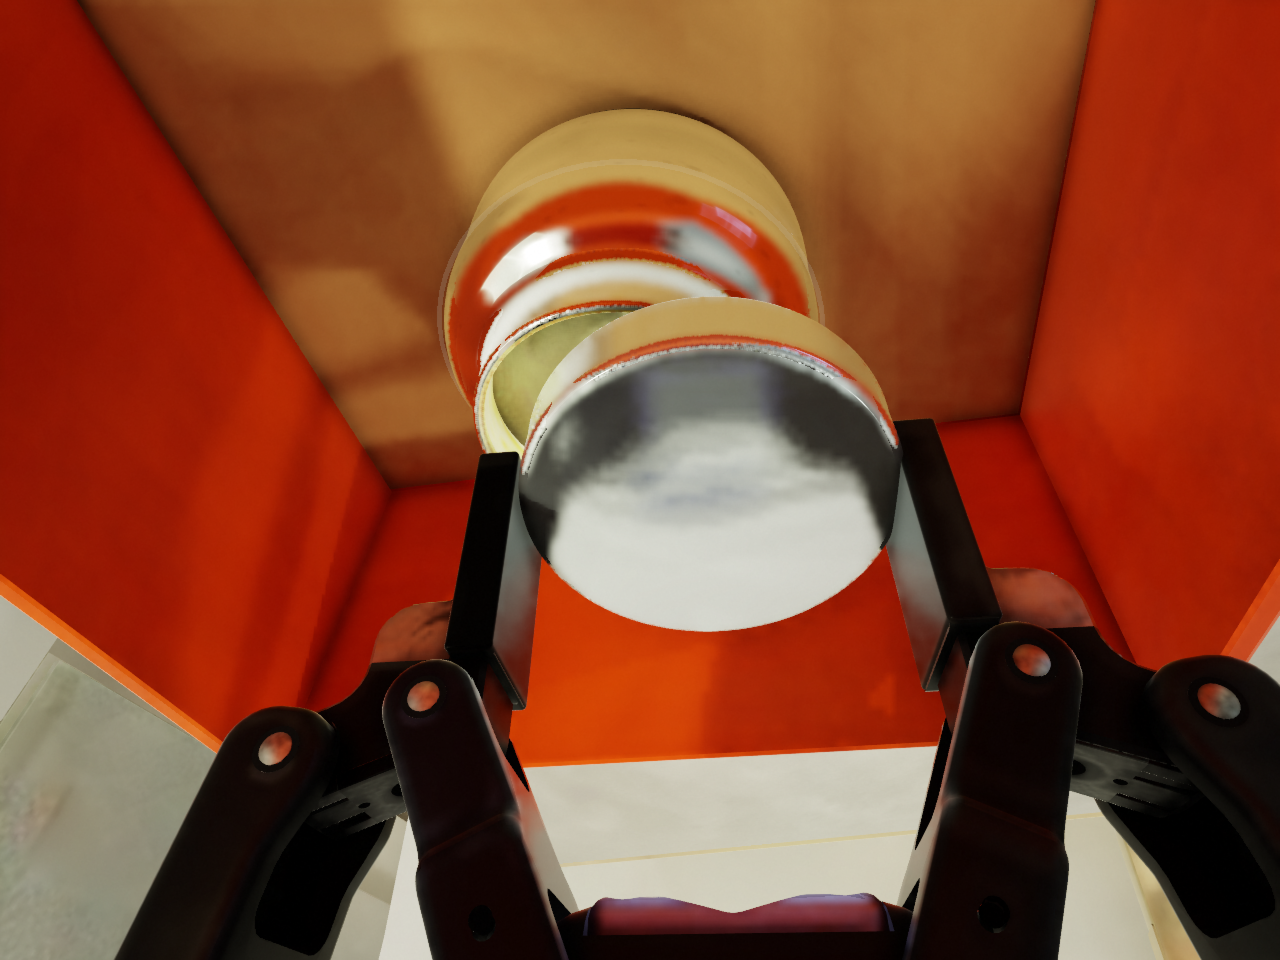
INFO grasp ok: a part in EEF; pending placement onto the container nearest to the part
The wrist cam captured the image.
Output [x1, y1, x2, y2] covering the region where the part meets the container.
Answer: [330, 0, 1110, 780]
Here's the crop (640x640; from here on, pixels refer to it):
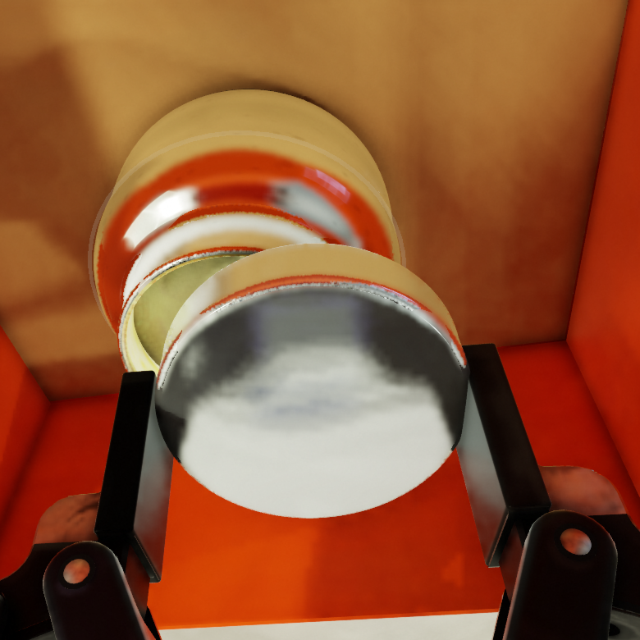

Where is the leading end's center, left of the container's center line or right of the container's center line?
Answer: right

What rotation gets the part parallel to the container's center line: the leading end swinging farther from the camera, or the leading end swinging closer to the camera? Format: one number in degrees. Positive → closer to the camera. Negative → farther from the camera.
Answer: 6

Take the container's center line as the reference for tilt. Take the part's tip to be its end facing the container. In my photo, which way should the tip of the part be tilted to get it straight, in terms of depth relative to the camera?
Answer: Toward the camera

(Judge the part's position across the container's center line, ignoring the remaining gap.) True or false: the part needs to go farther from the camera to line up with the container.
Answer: True

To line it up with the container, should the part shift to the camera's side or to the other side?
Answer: the other side

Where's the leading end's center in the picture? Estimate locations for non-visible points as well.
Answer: [309, 377]

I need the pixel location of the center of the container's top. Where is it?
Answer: [240, 355]

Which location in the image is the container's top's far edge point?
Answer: [242, 436]

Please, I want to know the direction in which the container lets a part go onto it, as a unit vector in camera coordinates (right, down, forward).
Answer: [0.04, -0.71, 0.70]

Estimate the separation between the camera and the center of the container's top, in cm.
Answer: 14.7 cm

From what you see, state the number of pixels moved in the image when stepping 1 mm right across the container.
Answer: 4.2

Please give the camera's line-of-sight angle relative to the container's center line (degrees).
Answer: 42°

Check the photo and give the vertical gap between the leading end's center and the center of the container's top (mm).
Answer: 12 mm

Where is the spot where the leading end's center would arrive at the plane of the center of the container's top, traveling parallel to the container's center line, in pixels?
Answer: [308, 341]

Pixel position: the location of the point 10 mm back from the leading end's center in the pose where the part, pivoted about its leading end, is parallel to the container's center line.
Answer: [309, 411]
